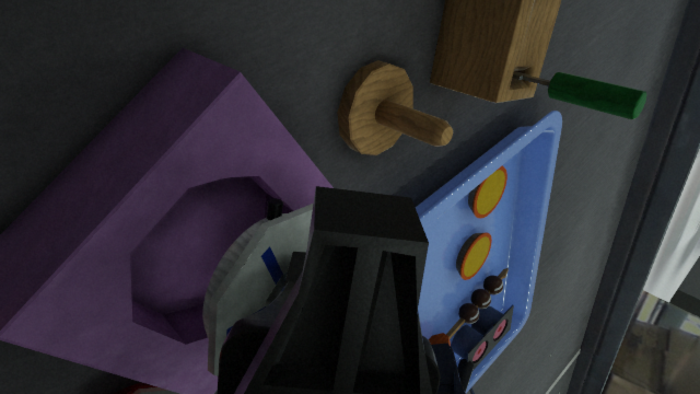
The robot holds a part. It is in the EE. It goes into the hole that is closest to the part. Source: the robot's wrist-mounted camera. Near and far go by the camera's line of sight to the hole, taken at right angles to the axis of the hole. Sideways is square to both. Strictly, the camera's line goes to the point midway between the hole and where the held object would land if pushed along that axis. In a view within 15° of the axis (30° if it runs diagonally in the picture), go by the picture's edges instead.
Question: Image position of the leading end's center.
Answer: (261, 280)
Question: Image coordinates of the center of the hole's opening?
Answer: (221, 262)
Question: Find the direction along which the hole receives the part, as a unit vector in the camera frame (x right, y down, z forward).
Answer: [-0.68, -0.39, 0.62]
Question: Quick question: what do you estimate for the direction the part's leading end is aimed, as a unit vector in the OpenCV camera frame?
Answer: [-0.80, -0.34, 0.49]
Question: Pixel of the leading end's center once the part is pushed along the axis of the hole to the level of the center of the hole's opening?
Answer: (238, 260)
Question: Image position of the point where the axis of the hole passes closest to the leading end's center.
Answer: (244, 283)
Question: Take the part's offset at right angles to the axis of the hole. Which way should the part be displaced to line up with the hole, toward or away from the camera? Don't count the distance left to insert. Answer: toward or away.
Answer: toward
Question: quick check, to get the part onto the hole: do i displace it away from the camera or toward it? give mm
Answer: toward the camera, 6.9 mm
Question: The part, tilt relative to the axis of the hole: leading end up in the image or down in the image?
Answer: down
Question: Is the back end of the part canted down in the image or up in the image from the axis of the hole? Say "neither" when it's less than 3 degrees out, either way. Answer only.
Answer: up
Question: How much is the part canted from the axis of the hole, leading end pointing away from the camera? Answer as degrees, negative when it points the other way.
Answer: -7
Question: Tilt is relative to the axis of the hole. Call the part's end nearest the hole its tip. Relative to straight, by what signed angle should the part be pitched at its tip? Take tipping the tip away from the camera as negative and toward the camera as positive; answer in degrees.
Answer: -7°
